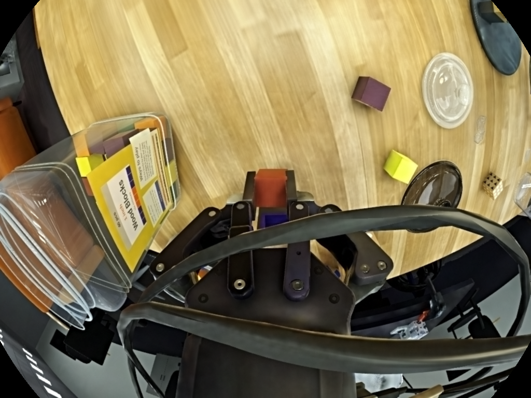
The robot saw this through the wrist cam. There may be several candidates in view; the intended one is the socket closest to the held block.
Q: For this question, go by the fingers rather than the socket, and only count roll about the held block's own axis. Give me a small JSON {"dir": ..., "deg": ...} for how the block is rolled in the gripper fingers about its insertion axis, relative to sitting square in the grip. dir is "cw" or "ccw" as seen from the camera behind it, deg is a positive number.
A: {"dir": "cw", "deg": 5}
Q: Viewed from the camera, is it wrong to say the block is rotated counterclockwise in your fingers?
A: Yes
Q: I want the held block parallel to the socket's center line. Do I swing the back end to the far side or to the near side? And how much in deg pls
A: 8 degrees to the near side
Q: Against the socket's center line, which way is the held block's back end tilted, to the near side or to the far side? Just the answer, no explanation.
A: Far side
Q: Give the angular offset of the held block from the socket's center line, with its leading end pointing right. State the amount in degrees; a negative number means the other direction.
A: 0
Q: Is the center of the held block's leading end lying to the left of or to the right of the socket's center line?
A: Left
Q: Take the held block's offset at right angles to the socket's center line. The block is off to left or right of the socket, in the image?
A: Left
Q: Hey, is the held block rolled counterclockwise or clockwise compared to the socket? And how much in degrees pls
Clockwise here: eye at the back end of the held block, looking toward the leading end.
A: 5 degrees clockwise
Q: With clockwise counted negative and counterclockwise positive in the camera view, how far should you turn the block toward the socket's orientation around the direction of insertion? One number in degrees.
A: +5°
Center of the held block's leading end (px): [272, 200]
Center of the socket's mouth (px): [280, 224]
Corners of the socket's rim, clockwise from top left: [264, 215], [295, 214], [297, 234], [263, 235]
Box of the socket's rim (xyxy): [263, 214, 297, 235]
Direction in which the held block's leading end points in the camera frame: [0.04, 0.91, 0.41]
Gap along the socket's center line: 26 mm
